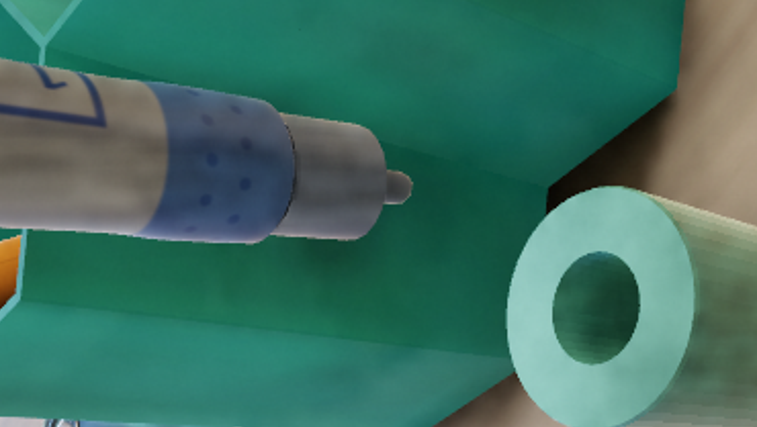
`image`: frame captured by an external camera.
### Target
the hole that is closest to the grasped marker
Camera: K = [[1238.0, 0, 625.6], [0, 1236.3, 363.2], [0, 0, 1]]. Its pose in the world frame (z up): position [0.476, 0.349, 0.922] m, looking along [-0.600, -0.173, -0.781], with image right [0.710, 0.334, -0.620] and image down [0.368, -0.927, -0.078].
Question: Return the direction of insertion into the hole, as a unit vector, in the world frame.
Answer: [0.00, 0.00, -1.00]
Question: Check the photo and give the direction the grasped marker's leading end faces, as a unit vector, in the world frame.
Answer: [0.02, 0.11, -0.99]
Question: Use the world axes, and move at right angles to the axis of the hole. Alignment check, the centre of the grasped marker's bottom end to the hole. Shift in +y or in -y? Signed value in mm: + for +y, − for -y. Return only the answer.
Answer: -8.7
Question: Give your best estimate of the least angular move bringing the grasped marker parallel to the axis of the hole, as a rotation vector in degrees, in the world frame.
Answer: [-6, 1, 0]
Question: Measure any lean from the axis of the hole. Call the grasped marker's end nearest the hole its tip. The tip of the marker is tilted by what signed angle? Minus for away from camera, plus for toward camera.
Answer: +2°
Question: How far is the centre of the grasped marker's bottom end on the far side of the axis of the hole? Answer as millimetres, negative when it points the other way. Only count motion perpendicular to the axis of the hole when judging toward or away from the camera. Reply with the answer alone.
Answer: -3.7
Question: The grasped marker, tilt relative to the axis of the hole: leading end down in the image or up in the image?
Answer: Up
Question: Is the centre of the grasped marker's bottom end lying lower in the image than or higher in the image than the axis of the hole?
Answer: Higher
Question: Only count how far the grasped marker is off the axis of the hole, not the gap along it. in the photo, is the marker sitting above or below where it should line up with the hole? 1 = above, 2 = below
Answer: 1
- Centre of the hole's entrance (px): (594, 308)
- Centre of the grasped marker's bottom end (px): (408, 188)
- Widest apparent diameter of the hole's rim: 114 px
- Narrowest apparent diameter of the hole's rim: 87 px
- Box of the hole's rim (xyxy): [552, 251, 639, 364]
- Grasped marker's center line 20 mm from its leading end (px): (213, 167)
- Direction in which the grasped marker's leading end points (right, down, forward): [0.67, -0.02, 0.74]
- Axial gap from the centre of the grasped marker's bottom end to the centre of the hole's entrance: 34.1 mm
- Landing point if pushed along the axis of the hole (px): (633, 244)
